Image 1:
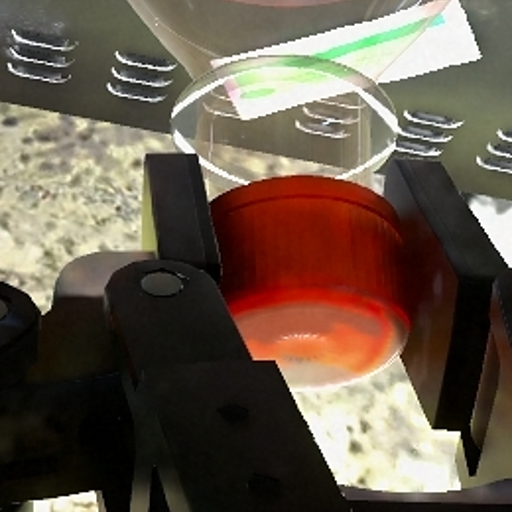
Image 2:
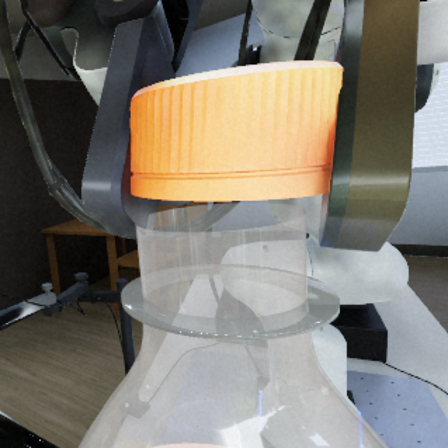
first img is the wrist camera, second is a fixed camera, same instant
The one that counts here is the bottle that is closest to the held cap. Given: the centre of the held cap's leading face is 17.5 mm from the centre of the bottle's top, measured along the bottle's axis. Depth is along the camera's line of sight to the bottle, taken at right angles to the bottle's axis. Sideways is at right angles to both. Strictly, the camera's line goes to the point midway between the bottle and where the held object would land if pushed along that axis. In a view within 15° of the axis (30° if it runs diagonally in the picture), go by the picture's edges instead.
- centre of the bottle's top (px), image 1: (282, 137)
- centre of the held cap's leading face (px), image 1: (292, 238)
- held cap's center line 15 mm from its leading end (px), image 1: (299, 334)
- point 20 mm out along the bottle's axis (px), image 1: (279, 253)
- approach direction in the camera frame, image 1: [0.08, -0.84, 0.53]
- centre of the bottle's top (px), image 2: (217, 288)
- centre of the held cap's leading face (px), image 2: (223, 188)
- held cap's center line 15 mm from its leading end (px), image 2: (226, 93)
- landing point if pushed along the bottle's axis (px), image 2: (228, 288)
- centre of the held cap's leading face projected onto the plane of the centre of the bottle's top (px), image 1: (293, 137)
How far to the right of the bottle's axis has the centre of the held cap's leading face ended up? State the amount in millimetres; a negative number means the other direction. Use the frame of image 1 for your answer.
1.6
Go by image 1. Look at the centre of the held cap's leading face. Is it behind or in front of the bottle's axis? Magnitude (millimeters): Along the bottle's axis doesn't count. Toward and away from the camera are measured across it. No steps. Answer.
0.0 mm
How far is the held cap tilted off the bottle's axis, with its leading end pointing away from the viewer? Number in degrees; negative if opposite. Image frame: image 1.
1
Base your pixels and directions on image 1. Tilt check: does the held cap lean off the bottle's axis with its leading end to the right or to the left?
left
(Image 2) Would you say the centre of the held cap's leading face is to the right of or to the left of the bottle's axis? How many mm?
right, 1.6 mm
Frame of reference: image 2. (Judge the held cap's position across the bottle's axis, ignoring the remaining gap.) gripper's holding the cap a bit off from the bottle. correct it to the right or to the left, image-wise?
to the left
